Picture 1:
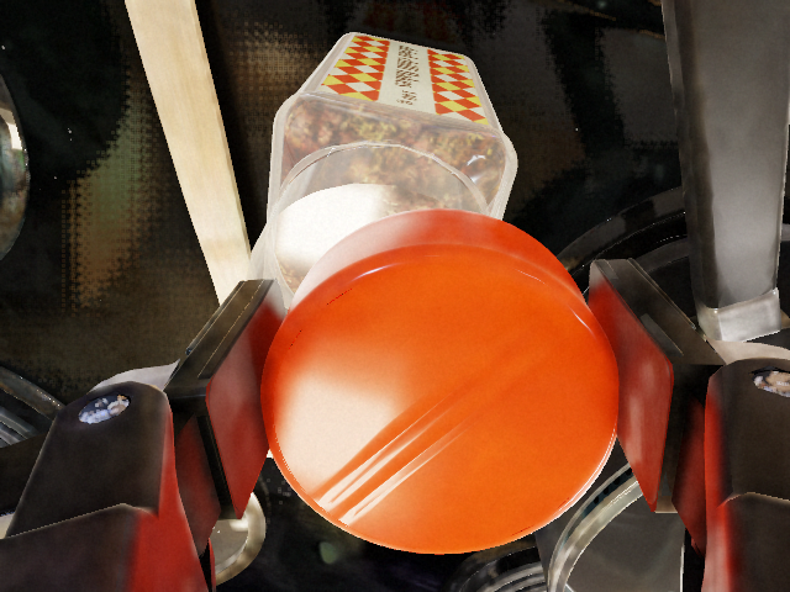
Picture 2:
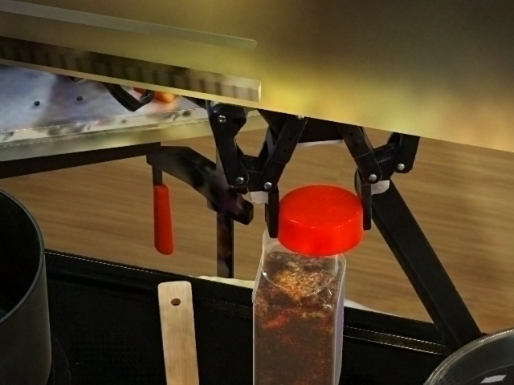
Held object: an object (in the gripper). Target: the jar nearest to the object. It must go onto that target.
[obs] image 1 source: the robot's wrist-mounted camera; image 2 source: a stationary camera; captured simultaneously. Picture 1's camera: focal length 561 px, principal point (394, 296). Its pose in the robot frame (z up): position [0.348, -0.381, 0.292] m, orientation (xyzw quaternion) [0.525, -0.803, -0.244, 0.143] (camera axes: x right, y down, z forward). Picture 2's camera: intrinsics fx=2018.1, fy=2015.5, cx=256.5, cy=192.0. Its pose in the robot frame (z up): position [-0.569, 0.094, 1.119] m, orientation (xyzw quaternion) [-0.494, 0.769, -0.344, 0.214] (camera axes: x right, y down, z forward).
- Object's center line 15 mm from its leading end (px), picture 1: (436, 399)
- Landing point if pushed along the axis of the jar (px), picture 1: (433, 324)
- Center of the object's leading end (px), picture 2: (319, 233)
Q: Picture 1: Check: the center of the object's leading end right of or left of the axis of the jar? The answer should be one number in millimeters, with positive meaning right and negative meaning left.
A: 12.4
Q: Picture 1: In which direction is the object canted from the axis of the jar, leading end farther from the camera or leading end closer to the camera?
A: Farther
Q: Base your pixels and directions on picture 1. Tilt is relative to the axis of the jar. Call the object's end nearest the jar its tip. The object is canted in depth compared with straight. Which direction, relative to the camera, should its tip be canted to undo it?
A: Toward the camera
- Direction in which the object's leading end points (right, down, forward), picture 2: [0.02, 0.86, 0.51]
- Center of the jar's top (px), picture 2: (300, 239)
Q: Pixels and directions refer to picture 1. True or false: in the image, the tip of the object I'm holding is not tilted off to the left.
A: True
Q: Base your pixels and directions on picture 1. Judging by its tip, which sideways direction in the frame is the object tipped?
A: Right
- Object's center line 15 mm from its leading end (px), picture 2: (319, 214)
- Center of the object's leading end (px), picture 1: (435, 356)
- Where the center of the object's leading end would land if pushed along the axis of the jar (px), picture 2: (319, 244)
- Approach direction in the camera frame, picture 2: [-0.01, 0.74, 0.67]
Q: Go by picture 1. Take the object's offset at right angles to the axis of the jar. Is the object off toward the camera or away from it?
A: away
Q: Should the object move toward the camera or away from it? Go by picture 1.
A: toward
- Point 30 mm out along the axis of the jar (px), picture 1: (361, 411)
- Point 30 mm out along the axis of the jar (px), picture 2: (301, 206)
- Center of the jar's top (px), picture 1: (372, 303)
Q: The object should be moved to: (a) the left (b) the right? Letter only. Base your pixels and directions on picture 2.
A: a
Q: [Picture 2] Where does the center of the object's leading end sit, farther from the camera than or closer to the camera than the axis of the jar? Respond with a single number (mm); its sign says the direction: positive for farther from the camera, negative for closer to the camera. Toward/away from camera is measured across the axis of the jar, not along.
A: -4.2
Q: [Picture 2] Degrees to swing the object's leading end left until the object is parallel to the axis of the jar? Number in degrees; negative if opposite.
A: 2.3
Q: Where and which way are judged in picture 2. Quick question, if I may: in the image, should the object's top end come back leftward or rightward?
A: It should come back 2.3° rightward.
